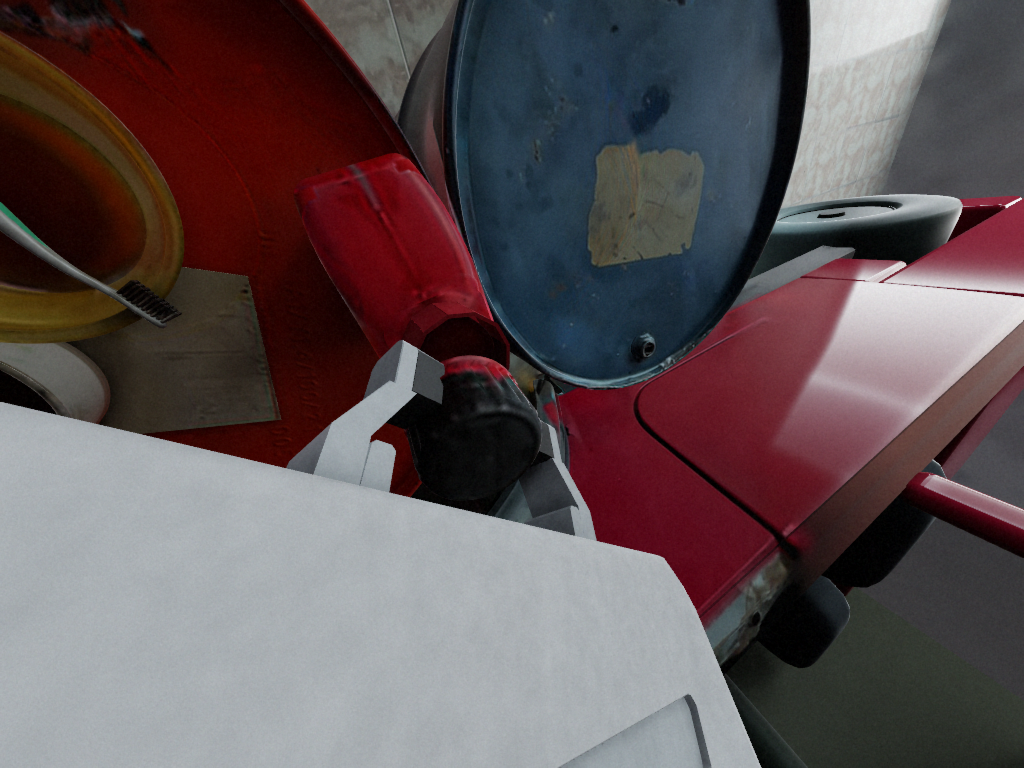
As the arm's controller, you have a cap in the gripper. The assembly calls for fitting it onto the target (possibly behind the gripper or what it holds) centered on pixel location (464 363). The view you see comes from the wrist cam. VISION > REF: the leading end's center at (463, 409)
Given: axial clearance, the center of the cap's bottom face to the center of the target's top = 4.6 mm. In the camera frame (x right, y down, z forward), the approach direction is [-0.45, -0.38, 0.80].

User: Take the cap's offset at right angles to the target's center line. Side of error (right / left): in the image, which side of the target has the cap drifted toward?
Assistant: Left
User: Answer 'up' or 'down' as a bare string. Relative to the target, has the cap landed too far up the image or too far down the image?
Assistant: down
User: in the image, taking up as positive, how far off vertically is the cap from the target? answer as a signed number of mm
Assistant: -16.3 mm
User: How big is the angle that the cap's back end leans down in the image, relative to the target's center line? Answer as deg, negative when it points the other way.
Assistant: 5.4
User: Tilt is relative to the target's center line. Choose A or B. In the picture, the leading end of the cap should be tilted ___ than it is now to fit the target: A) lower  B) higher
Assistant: A
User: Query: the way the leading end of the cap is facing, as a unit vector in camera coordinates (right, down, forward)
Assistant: [-0.39, -0.48, 0.79]
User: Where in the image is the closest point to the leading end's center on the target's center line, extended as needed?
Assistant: (468, 368)
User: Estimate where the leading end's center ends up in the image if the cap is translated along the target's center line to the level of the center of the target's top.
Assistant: (459, 404)
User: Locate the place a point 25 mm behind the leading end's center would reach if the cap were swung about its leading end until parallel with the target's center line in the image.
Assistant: (489, 445)
